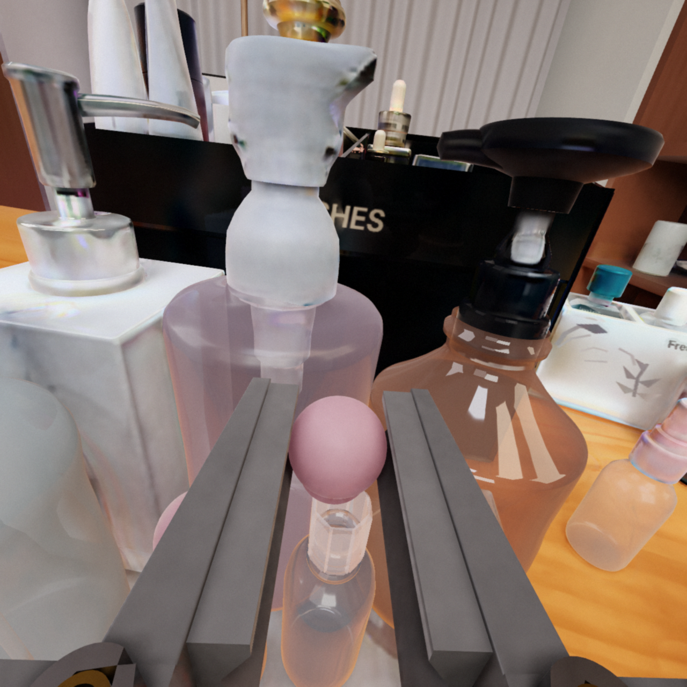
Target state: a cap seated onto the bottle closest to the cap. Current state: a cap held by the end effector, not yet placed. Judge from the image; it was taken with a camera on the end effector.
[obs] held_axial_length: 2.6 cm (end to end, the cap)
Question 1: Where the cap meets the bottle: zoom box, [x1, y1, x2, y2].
[220, 400, 420, 600]
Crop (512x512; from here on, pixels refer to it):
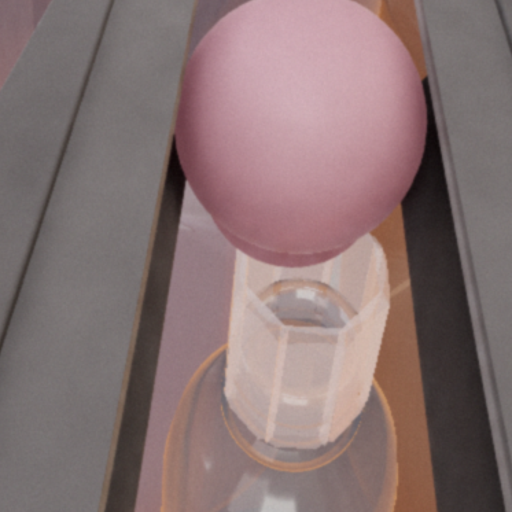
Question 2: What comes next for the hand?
Swing the cap's tail end 13.0° further from the camera, pivoting on its leading end. Move the cap 0.0039 m to the right and 0.0019 m nearer to the camera. Then push it straight on.
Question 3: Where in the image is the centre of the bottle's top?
(313, 265)
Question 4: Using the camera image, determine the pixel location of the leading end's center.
(291, 180)
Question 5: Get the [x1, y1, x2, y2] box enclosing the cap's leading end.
[204, 104, 377, 268]
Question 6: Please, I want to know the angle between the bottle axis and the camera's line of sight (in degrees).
37.0
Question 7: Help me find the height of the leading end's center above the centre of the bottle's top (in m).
0.0109
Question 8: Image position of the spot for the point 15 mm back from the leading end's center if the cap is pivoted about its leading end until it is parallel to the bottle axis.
(305, 78)
